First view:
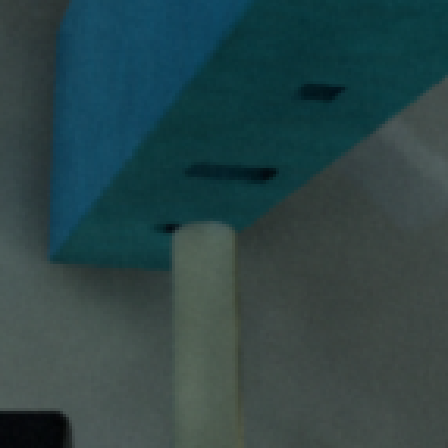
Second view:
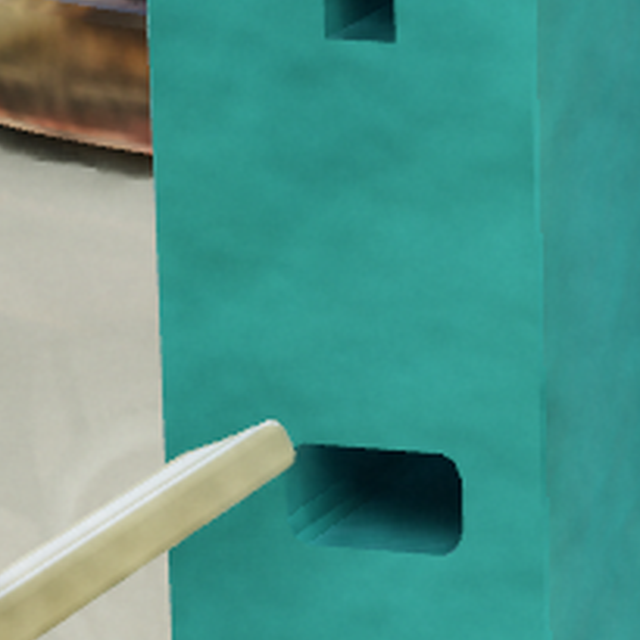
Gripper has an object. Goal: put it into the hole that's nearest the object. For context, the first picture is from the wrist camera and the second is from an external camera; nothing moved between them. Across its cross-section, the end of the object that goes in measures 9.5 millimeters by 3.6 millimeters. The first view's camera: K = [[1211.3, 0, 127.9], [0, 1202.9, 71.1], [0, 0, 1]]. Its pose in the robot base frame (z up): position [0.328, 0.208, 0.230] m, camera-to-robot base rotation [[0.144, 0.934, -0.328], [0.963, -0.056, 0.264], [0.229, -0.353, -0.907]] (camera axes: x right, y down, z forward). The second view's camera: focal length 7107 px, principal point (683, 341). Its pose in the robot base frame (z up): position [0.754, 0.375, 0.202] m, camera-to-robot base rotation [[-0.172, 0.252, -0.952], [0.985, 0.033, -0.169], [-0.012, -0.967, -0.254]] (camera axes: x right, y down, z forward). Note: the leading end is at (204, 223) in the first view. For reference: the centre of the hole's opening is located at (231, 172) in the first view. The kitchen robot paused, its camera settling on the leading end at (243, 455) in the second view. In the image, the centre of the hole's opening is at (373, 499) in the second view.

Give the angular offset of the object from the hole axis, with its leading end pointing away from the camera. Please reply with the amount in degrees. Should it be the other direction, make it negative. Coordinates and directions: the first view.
0.1
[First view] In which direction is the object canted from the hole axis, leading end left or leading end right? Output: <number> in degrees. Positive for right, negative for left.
-0.3
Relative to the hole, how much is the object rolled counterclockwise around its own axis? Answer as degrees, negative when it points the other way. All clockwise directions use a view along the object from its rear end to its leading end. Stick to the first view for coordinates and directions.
24.0
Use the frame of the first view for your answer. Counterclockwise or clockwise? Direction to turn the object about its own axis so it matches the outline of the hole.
Clockwise
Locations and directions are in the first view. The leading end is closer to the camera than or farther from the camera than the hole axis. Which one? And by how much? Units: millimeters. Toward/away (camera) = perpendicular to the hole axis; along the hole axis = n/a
Closer, 6.8 mm
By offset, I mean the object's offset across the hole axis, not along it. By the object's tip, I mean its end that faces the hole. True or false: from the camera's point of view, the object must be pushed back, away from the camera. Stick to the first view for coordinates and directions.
True
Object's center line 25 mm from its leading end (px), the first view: (207, 405)
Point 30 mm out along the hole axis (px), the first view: (234, 377)
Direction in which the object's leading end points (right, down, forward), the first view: [0.01, -0.93, 0.37]
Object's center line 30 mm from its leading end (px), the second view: (68, 571)
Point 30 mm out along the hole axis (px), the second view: (206, 618)
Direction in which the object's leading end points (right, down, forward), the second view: [0.33, -0.24, 0.91]
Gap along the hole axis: 9.5 mm
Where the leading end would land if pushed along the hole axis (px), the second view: (296, 420)
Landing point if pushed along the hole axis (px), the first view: (204, 159)
